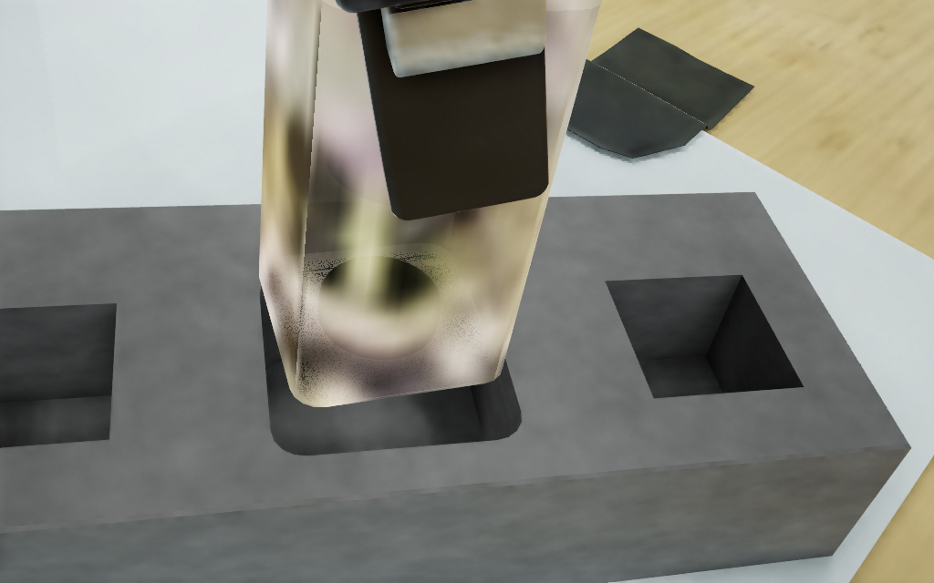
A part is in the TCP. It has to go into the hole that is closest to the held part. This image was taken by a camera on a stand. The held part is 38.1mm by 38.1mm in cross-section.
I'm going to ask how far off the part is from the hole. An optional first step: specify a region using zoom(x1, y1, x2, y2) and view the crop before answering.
zoom(120, 73, 630, 583)
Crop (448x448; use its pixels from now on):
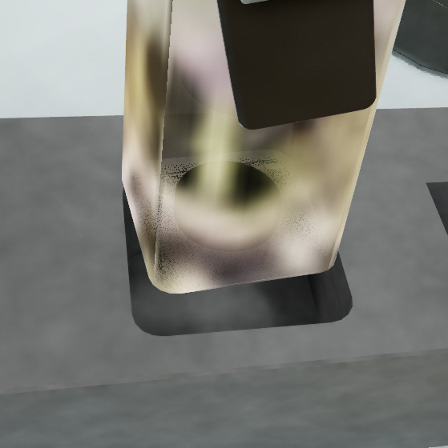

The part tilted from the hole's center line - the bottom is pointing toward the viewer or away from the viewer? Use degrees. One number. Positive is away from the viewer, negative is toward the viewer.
-2

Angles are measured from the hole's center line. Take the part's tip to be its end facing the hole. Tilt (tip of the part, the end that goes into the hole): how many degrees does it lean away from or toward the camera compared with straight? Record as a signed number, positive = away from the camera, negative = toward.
-2°

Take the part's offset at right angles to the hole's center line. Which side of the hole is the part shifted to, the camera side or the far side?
The far side, 4.9 mm.

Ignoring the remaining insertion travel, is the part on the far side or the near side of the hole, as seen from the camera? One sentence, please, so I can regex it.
It is on the far side.

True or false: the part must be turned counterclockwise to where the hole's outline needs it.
False

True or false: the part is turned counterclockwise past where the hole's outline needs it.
True

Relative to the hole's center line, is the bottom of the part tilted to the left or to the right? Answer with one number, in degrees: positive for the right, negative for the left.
-1
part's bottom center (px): [225, 217]
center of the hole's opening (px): [233, 244]
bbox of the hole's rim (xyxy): [120, 168, 358, 338]
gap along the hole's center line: 2.5 mm
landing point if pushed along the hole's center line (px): [225, 226]
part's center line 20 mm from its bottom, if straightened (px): [233, 146]
